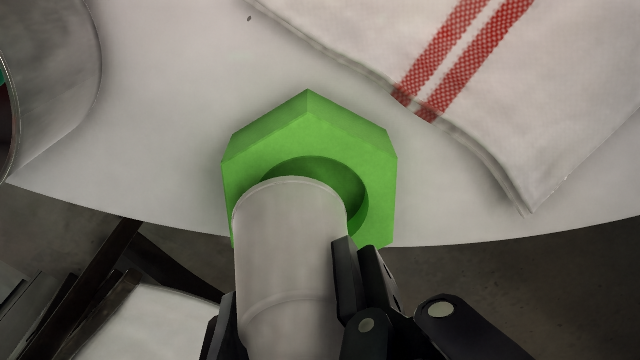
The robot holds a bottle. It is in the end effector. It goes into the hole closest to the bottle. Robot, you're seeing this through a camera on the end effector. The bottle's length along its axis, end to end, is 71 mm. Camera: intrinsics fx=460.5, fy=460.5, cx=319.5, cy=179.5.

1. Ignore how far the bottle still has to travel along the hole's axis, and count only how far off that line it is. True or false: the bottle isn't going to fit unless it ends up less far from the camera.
True
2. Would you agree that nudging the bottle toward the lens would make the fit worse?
No
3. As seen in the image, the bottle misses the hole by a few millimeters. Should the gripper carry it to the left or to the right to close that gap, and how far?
To the right, 8.5 mm
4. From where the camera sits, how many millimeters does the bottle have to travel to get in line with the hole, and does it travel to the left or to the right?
8.5 mm, to the right
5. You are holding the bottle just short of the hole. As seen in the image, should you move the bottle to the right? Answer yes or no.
Yes
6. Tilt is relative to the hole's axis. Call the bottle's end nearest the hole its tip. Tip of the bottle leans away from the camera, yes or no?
No
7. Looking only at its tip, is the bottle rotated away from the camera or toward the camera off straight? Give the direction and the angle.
Toward the camera, 7°
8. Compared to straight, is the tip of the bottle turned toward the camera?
Yes
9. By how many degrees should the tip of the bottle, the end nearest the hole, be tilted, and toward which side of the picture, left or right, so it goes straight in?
5° to the right
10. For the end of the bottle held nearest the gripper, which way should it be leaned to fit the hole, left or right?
left
